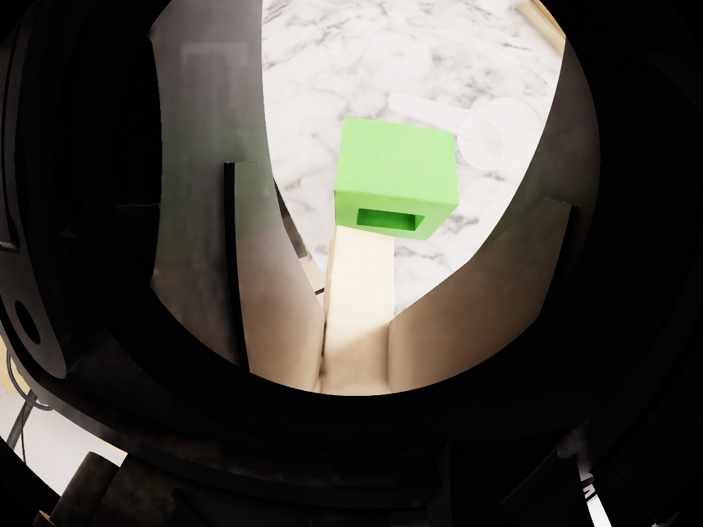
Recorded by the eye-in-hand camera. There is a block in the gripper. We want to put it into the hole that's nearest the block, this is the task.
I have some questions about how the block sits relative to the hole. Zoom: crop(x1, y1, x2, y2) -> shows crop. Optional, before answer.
crop(210, 130, 530, 450)
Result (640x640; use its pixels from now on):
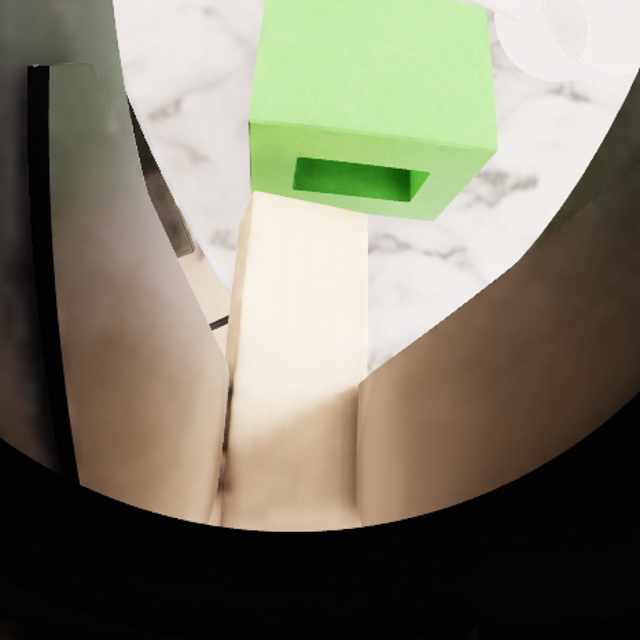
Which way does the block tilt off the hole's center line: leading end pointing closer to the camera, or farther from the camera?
farther
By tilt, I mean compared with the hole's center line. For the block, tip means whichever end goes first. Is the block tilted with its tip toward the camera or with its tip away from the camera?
It's tilted 12° with its tip away from the camera.
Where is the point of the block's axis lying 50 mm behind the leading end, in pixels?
(288, 451)
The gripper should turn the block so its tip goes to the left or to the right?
So the tip goes to the right.
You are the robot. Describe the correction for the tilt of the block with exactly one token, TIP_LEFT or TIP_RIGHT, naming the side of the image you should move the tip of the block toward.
TIP_RIGHT
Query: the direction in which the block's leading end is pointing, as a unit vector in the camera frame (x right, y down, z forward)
[0.06, -0.89, 0.45]
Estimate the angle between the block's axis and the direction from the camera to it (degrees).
58 degrees
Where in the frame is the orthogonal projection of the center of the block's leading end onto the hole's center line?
(355, 228)
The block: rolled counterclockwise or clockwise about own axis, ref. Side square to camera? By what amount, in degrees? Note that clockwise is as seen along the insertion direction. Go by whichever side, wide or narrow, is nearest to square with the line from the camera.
clockwise, 15 degrees
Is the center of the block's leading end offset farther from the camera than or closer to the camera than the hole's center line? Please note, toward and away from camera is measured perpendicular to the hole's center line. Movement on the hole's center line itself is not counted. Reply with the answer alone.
closer
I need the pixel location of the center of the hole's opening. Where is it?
(358, 181)
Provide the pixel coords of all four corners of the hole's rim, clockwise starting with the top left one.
(297, 156), (431, 172), (409, 202), (291, 189)
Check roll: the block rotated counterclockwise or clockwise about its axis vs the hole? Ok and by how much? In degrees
clockwise, 12 degrees
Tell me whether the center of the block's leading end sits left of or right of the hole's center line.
left
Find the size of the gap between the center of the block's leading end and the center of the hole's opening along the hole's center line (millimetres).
12 mm
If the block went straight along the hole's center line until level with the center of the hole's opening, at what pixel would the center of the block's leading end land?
(306, 169)
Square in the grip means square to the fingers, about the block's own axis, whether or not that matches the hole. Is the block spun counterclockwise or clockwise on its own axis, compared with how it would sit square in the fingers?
clockwise
